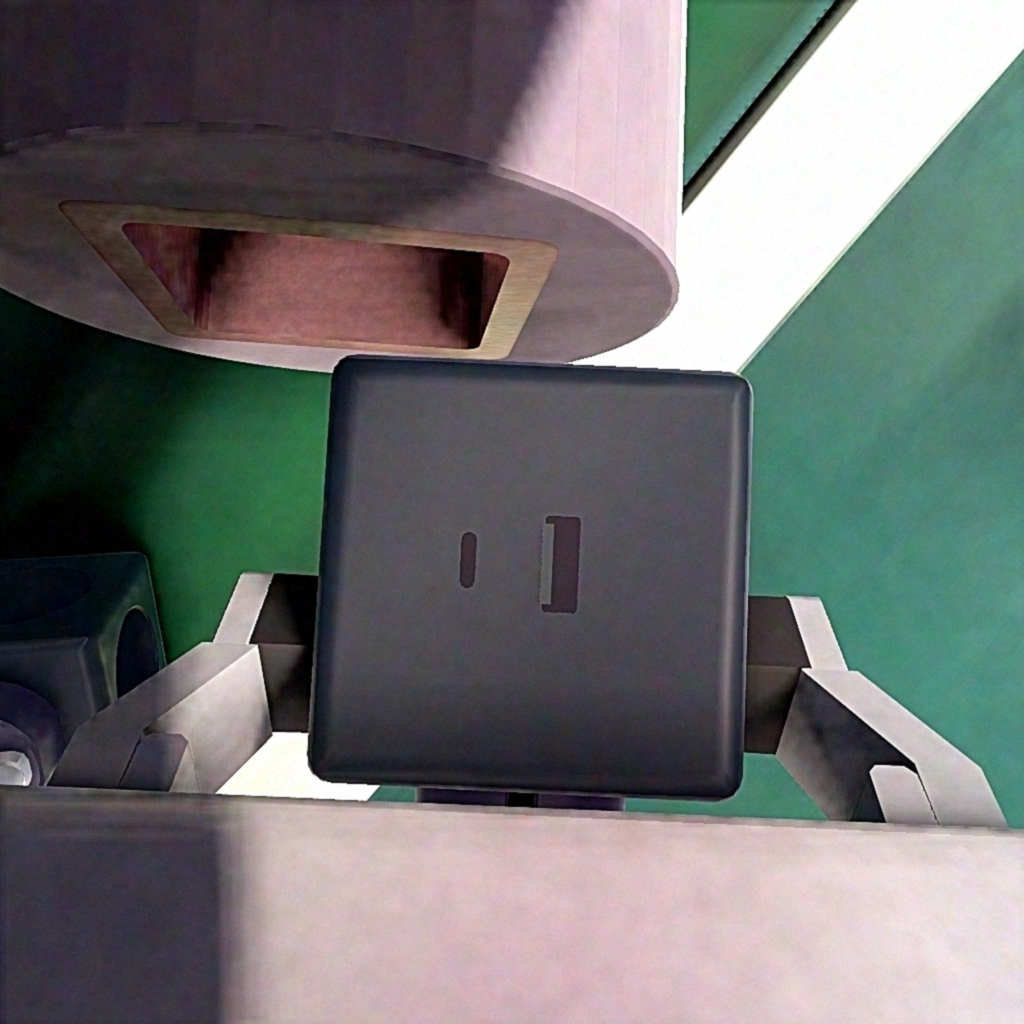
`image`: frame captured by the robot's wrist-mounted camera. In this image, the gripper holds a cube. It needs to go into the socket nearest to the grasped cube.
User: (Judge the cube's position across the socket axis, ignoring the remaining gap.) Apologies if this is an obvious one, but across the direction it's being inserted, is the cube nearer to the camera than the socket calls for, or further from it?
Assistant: nearer
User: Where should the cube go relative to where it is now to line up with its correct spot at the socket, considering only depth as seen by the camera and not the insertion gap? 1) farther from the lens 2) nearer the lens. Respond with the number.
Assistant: 1
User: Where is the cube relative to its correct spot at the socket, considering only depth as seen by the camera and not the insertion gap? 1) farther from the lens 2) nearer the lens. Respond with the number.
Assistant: 2
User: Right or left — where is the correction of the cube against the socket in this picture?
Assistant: Left
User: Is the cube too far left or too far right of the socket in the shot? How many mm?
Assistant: Right, 36 mm
